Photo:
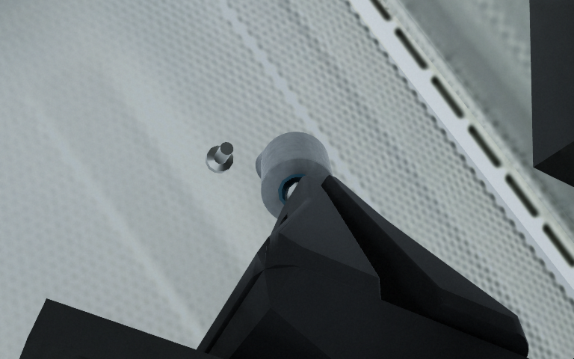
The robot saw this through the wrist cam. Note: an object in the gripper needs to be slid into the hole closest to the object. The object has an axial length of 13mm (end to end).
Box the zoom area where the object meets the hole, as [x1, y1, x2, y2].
[230, 140, 330, 240]
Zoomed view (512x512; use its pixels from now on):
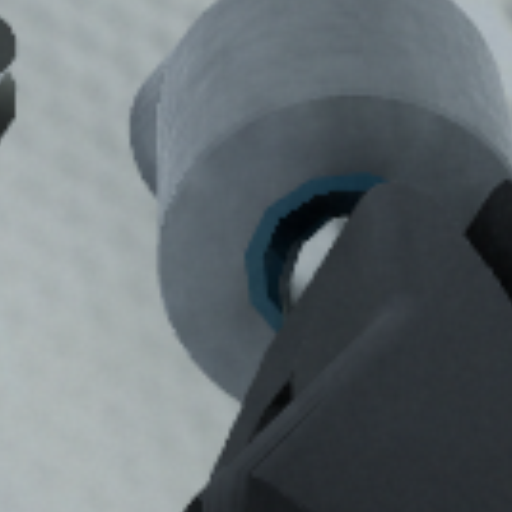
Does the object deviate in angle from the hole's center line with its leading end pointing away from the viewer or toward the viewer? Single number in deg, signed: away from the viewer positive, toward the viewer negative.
+23
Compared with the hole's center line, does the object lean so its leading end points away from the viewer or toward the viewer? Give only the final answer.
away
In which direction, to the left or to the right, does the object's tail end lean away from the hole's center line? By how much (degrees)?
right, 15°
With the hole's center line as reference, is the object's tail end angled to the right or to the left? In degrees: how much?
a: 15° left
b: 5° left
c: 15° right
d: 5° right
c
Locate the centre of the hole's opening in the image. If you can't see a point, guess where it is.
[349, 267]
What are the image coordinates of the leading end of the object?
[353, 288]
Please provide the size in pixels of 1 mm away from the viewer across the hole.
15.0
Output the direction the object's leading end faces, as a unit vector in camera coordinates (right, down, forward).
[-0.24, -0.02, 0.97]
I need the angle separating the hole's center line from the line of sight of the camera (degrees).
27°
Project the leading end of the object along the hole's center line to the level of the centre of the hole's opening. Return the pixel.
[351, 270]
